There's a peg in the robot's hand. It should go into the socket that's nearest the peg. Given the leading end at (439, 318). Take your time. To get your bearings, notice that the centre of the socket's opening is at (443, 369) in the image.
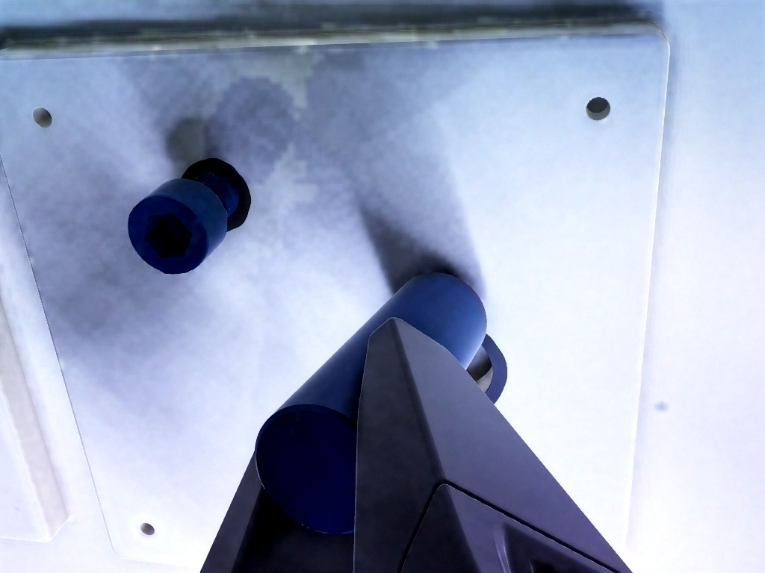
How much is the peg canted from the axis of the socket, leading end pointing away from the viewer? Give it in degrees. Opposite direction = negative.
5
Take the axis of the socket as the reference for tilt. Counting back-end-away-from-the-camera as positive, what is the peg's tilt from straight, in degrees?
-5 degrees
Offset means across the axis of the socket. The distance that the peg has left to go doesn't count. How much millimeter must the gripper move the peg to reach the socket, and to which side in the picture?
3 mm to the right
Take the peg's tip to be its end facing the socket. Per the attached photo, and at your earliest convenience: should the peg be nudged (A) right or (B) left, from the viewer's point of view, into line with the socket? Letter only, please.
A
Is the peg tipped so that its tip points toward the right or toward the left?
Its tip points toward the right.
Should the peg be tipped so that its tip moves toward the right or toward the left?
Its tip should move toward the left.
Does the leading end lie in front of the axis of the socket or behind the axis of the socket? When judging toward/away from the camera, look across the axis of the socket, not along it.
in front
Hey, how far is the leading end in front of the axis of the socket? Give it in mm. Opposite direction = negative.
12
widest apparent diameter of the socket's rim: 99 px
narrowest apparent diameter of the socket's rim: 82 px
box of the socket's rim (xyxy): [395, 327, 492, 410]
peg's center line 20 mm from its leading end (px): (400, 366)
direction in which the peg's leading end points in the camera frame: [0.34, -0.31, 0.89]
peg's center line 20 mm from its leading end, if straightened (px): (419, 384)
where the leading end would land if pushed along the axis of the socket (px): (442, 308)
